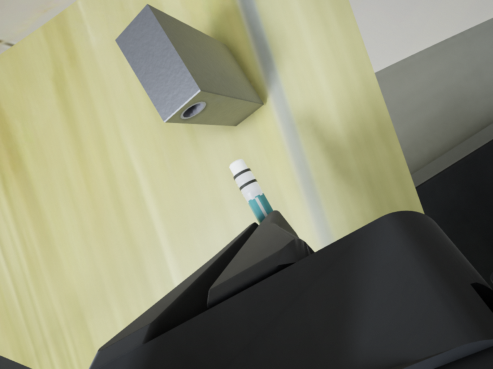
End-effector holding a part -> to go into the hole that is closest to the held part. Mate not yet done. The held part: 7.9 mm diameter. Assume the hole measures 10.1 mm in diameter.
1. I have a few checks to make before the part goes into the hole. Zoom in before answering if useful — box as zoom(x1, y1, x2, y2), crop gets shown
zoom(150, 70, 320, 240)
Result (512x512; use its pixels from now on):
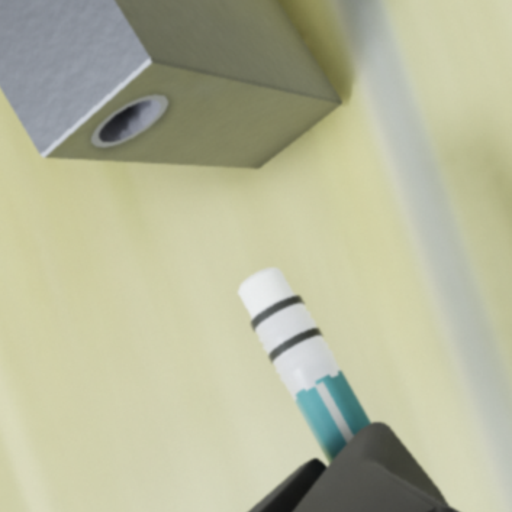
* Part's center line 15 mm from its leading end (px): (310, 371)
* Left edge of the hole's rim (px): (99, 139)
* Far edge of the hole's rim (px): (137, 132)
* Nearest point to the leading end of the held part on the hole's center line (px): (236, 296)

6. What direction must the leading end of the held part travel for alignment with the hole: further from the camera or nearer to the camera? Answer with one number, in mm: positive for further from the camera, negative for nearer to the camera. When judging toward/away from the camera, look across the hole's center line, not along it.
3.8

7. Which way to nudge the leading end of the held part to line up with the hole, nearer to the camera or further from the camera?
Further
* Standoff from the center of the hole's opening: 29.9 mm
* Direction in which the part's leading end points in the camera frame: [-0.48, -0.86, 0.18]
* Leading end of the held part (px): (257, 277)

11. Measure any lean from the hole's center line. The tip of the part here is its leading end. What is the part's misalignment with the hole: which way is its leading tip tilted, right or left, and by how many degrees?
Right, 2 degrees
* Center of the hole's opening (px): (130, 121)
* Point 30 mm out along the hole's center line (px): (237, 296)

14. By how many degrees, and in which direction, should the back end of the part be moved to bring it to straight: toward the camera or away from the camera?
4°, away from the camera

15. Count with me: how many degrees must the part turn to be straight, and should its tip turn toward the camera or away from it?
4 degrees, toward the camera.
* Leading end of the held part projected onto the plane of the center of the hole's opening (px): (147, 99)
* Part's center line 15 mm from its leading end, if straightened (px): (314, 370)
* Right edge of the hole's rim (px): (160, 103)
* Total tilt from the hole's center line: 5°
